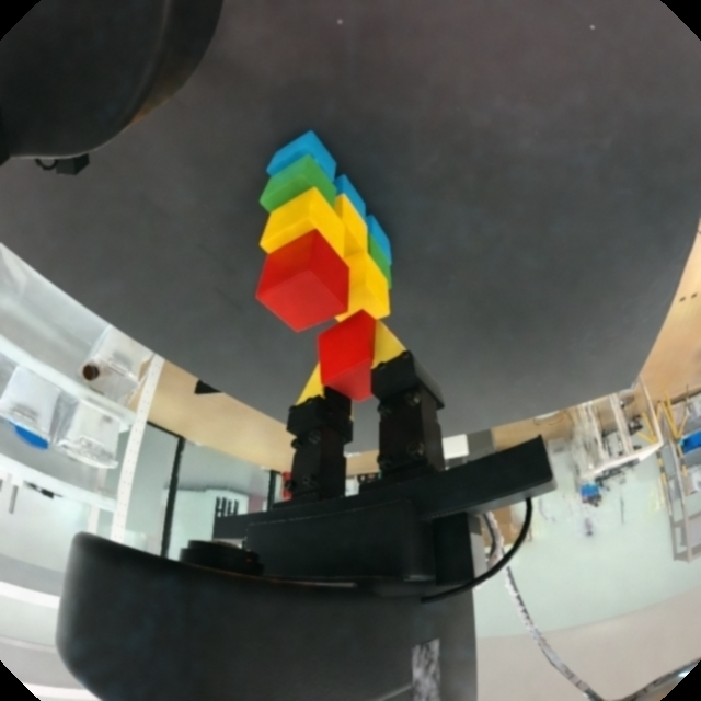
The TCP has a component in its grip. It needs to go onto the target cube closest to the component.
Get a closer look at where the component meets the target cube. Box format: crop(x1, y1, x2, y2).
crop(240, 220, 430, 410)
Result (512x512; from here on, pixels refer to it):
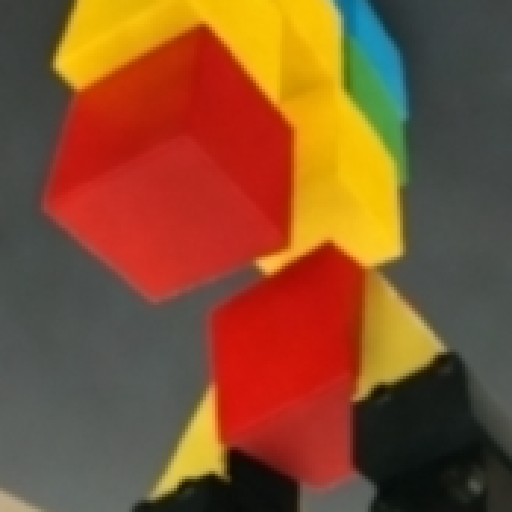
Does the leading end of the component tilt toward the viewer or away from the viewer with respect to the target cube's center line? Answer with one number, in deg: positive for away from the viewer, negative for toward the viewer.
+1
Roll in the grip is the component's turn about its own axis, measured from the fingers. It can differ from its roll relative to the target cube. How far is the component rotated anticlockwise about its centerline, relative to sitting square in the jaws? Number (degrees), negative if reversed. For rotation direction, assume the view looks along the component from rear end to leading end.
0
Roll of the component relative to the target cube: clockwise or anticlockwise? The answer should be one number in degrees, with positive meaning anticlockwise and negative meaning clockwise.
+8
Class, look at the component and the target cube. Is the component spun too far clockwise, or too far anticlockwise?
anticlockwise
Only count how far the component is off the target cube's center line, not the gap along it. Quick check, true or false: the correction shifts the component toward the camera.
False
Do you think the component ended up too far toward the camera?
Yes
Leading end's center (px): (314, 308)
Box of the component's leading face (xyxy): [206, 234, 417, 369]
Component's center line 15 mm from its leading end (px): (323, 372)
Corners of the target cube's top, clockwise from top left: (213, 222), (339, 171), (404, 257), (287, 297)
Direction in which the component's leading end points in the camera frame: [-0.10, -0.82, 0.57]
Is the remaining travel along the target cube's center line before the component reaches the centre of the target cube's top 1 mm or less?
No
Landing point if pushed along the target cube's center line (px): (314, 226)
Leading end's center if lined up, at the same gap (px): (310, 321)
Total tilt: 7°
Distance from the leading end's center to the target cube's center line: 4.4 mm
